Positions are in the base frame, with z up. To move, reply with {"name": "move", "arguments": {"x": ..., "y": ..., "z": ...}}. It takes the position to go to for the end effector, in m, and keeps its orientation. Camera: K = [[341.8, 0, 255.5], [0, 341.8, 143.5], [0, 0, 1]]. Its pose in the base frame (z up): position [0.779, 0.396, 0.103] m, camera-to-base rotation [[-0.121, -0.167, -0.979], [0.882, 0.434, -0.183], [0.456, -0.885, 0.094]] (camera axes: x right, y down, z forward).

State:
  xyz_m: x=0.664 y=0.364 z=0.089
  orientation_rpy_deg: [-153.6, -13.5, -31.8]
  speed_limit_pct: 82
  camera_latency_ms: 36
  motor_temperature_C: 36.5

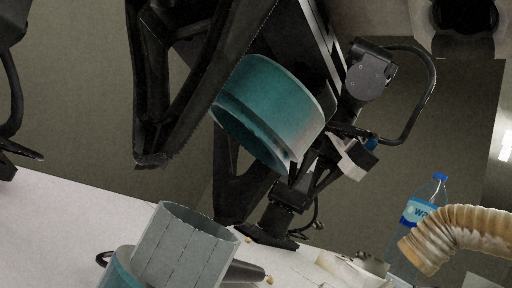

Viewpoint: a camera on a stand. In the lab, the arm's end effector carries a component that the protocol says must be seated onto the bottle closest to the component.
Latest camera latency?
36 ms
